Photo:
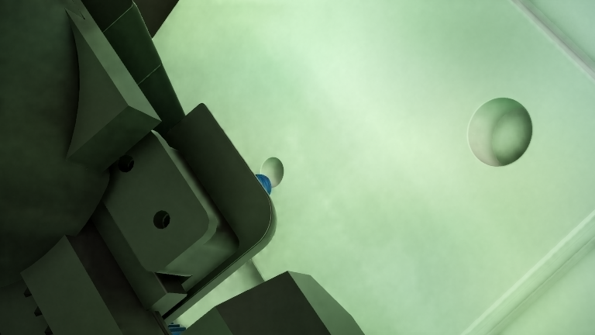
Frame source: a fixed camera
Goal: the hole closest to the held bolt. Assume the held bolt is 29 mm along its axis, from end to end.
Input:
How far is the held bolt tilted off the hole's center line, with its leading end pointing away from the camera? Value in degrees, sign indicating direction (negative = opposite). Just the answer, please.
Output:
+7

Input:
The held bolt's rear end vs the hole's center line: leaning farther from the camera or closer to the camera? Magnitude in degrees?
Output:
closer, 7°

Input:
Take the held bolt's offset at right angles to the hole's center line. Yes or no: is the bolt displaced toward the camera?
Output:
No

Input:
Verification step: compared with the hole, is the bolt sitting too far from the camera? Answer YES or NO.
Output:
YES

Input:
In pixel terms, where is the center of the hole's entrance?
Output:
(271, 172)

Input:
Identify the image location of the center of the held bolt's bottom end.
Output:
(260, 188)

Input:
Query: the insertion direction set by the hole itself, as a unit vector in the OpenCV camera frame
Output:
[0.63, 0.11, 0.77]

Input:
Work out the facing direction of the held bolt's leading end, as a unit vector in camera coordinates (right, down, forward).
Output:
[0.54, -0.03, 0.84]

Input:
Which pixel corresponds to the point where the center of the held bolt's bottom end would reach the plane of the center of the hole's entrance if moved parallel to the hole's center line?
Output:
(266, 188)

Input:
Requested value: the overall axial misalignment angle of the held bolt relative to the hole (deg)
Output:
10°
